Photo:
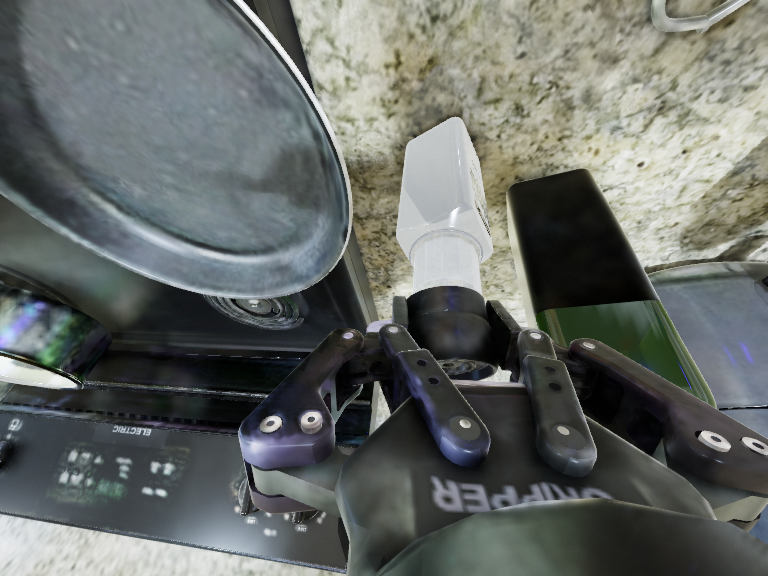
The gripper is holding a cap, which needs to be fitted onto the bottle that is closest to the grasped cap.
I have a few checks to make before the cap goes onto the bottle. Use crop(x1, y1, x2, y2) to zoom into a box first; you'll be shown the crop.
crop(360, 250, 510, 400)
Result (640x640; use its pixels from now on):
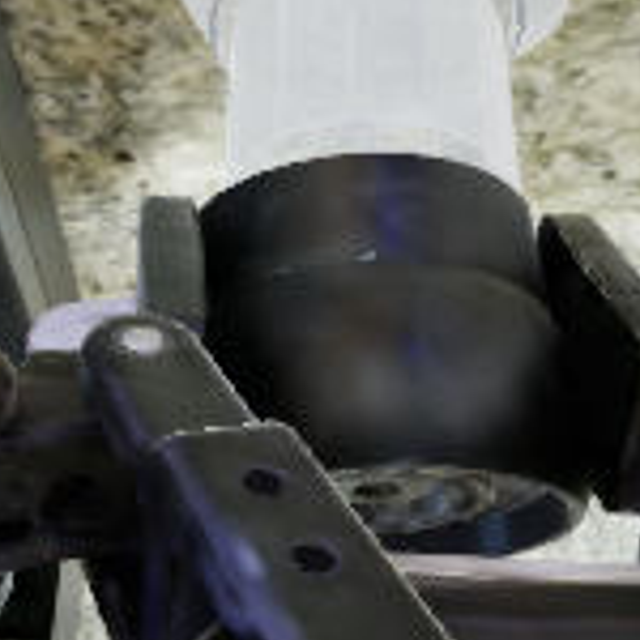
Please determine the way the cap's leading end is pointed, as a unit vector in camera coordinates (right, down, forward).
[0.02, -0.85, 0.52]
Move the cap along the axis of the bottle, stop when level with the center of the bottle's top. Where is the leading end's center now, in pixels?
(352, 199)
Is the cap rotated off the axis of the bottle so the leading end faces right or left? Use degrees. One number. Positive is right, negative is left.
-4
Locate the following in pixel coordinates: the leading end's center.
(353, 241)
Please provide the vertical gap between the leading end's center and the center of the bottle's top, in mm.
7.0
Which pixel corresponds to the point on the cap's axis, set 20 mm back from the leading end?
(366, 378)
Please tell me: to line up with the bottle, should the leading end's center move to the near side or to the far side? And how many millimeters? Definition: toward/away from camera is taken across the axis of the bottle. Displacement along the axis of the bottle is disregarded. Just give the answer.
1.5 mm to the far side
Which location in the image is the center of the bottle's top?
(366, 205)
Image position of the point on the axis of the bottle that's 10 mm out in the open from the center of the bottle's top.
(367, 265)
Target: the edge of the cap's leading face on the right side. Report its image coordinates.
(531, 229)
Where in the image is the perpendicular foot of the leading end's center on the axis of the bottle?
(367, 247)
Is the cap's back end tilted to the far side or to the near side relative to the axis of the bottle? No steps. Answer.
far side
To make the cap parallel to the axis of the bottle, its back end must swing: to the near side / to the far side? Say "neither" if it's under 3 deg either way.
near side
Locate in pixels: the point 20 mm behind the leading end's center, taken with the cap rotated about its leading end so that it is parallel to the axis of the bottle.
(355, 371)
